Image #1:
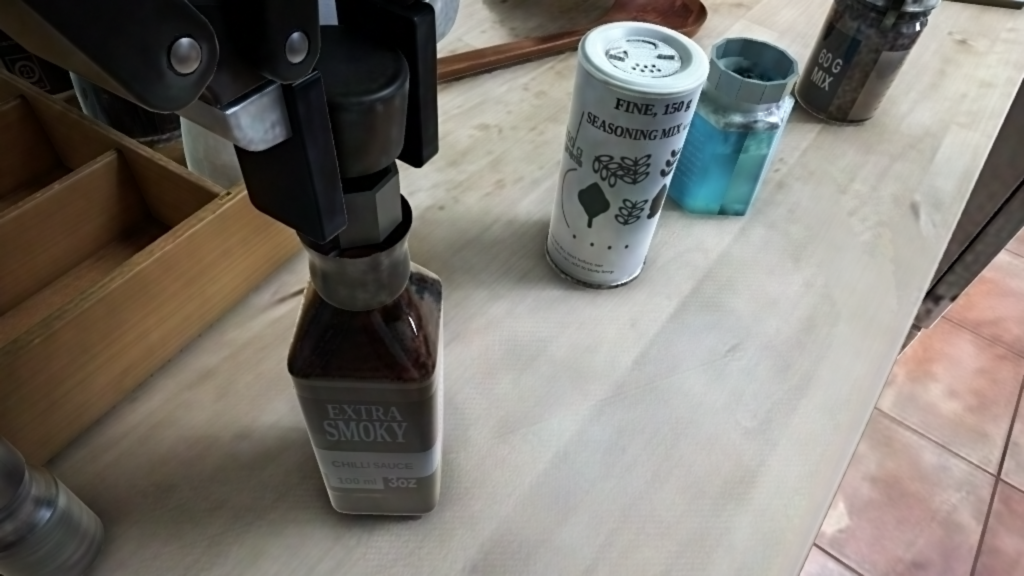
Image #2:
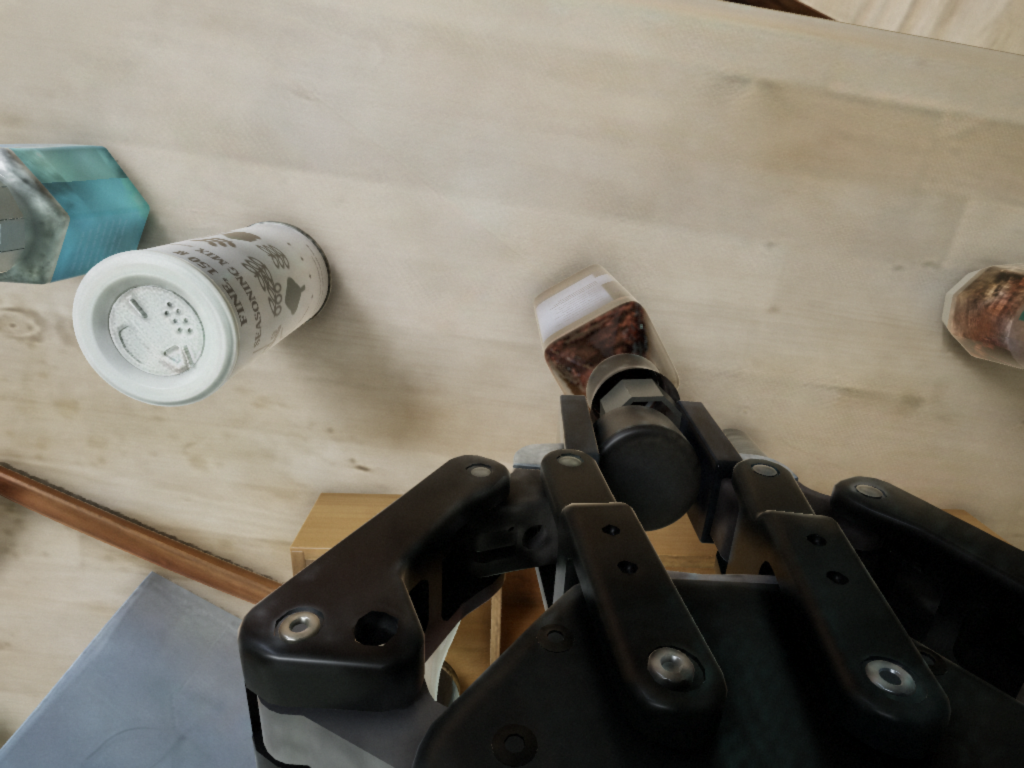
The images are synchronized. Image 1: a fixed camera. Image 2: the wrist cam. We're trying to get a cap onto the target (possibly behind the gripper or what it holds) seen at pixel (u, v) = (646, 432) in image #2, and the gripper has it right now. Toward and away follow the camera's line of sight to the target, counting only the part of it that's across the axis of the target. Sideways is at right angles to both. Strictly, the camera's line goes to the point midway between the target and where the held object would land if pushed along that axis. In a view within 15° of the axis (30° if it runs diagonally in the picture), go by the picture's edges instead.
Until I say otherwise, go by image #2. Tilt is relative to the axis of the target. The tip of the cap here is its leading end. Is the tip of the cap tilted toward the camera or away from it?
away
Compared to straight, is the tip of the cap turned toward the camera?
No
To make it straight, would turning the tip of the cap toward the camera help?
Yes
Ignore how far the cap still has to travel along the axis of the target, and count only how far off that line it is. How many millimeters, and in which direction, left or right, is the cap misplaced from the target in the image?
5.8 mm, left
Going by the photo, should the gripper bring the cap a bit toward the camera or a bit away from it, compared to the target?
A bit toward the camera, 2.0 mm.
